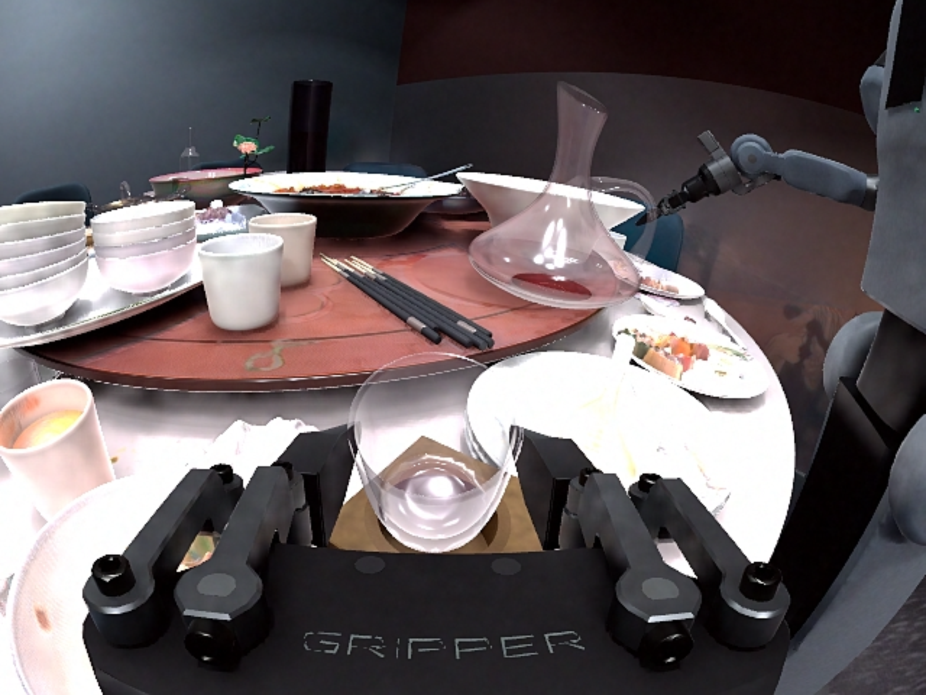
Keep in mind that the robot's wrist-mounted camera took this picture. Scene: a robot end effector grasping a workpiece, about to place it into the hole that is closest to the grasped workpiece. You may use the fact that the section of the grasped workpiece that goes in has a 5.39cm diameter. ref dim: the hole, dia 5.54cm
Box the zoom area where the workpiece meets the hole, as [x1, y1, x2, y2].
[310, 320, 660, 670]
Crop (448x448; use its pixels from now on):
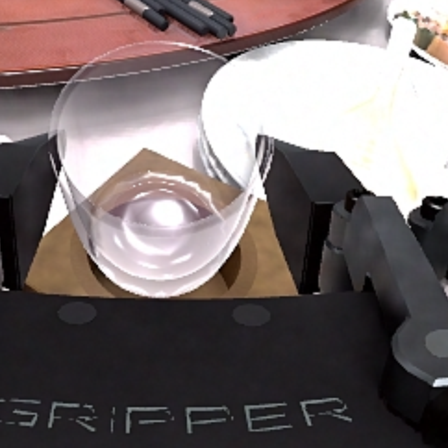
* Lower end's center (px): (159, 230)
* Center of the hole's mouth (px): (164, 249)
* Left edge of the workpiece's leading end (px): (89, 221)
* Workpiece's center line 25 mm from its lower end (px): (159, 201)
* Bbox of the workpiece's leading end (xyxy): [88, 168, 229, 298]
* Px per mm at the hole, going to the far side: 2.1
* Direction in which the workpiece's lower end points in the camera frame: [-0.07, 0.66, 0.75]
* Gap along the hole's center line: 10.3 mm
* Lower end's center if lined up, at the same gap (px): (166, 230)
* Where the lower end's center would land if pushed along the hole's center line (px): (156, 249)

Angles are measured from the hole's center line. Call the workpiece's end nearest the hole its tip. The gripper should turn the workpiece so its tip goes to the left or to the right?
So the tip goes to the left.

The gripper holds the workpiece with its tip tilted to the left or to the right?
The tip is tilted to the right.

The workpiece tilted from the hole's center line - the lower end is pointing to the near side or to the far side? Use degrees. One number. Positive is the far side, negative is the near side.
22

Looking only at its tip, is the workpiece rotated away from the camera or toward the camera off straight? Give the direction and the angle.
Away from the camera, 22°
